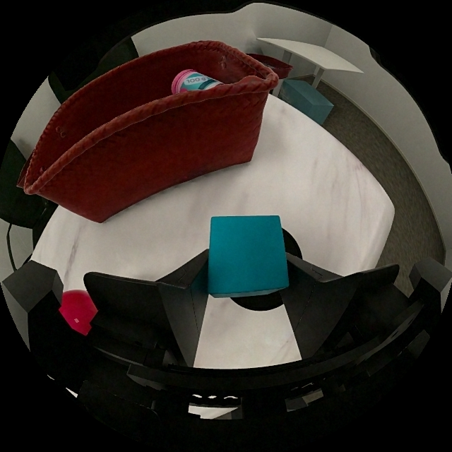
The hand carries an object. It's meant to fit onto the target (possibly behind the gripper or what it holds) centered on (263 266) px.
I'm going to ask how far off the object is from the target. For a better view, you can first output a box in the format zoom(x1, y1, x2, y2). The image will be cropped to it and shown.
zoom(160, 180, 380, 400)
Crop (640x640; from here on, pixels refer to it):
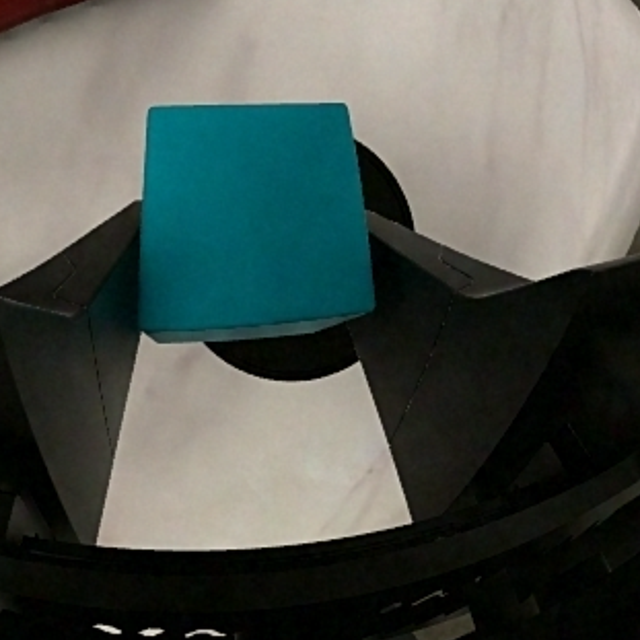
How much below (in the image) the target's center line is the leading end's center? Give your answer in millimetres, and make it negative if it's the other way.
0.6
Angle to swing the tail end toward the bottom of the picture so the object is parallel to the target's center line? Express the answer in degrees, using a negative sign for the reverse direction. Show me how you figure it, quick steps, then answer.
Leading end at (236, 258)
30 mm back along its center line: (254, 221)
If it were straight, that would be at (253, 263)
The difference has a component of 41.8 px toward the top of the picture
At about 5.17 px/mm, that's 41.8 / 5.17 = 8.1 mm
Its tail end leans asin(8.1 / 30) = 16° that way, so its leading end points toward the bottom of the picture
Answer: 16
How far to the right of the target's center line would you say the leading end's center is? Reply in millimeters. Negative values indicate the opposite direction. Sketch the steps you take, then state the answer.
Leading end at (236, 258), target at (300, 250)
Gap along the axis ≈ 32.9 mm
Pushed straight on, it lands at (224, 254)
Its miss has a component of 75.6 px left
Scale that way ≈ 3.02 px/mm
Offset = 75.6 / 3.02 = 25.0 mm
Answer: -25.0
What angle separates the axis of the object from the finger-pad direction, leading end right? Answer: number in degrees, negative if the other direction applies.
-1
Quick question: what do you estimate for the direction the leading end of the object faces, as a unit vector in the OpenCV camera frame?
[-0.03, 0.48, 0.87]
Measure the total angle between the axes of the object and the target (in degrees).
16
